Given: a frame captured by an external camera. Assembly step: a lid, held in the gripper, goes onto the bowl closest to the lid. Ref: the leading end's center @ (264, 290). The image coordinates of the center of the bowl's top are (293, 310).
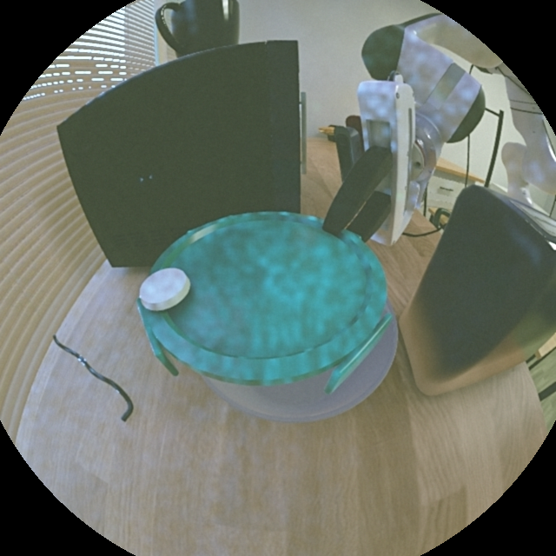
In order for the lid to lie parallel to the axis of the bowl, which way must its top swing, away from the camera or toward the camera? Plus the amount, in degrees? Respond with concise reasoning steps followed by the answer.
If it were straight, the lid would be seen about 44° from end-on
It's seen about 46° from end-on
Its top leans 46 - 44 = 2° away from the camera, so its leading end points toward the camera
=> Toward, 2 deg
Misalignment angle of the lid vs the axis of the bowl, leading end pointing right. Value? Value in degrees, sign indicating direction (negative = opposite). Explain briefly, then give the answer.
Leading end at (264, 290)
30 mm back along its center line: (262, 251)
If it were straight, that would be at (260, 252)
The difference has a component of 1.7 px right
At about 1.78 px/mm, that's 1.7 / 1.78 = 1.0 mm
Its top leans asin(1.0 / 30) = 2° that way, so its leading end points left
=> -2
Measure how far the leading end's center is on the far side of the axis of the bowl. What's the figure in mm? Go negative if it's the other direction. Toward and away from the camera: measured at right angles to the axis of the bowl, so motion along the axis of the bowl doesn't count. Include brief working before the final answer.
Leading end at (264, 290), bowl at (293, 310)
Gap along the axis ≈ 8.1 mm
Pushed straight on, it lands at (265, 298)
Its miss has a component of 14.1 px away from the camera
Scale that way ≈ 1.16 px/mm
Offset = 14.1 / 1.16 = 12.2 mm
=> 12.2
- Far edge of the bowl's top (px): (286, 247)
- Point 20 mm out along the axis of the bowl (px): (294, 289)
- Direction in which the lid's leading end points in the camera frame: [0.01, 0.76, 0.65]
